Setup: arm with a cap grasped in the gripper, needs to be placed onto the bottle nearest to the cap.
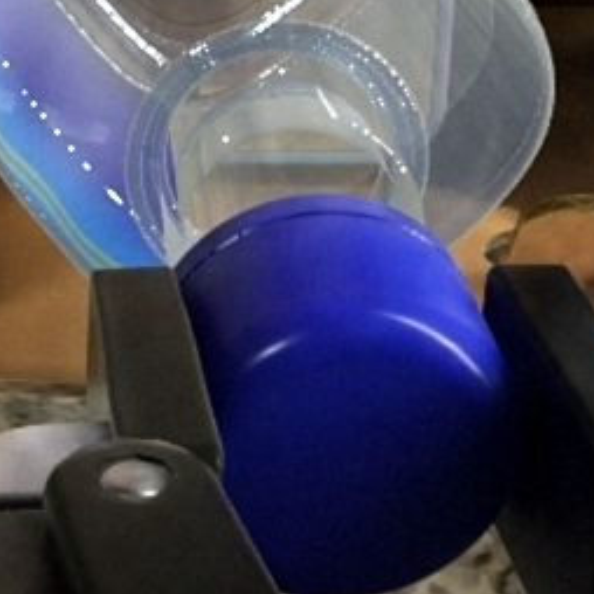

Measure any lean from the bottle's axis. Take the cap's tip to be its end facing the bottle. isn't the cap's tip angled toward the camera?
yes
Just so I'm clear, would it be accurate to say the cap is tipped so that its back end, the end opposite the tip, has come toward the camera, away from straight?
No
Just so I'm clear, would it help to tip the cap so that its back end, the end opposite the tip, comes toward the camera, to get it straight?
Yes
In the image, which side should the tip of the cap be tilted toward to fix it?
Right
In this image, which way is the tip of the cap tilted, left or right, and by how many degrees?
Left, 2 degrees
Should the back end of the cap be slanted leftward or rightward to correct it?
It should be slanted leftward.
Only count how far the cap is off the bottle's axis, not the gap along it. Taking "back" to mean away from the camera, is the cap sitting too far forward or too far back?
too far back
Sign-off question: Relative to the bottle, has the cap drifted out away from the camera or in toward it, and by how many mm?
Out away from the camera, 6 mm
